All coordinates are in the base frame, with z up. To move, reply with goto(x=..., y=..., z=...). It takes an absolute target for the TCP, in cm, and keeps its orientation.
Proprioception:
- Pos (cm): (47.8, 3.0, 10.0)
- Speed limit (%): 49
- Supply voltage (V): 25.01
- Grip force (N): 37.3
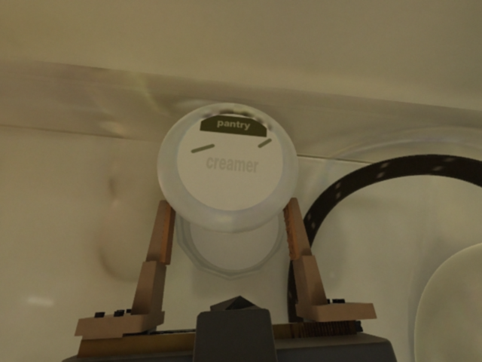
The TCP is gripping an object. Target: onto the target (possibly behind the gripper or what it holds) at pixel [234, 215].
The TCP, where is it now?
(47.8, 3.0, 10.0)

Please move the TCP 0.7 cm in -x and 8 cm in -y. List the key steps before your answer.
Now at (47.8, 3.0, 10.0)
Move by (-0.7, -8.0, 0.0)
x: 47.8 - 0.7 = 47.1
y: 3.0 - 8.0 = -5.0
z: 10.0 + 0.0 = 10.0
So: goto(x=47.1, y=-5.0, z=10.0)
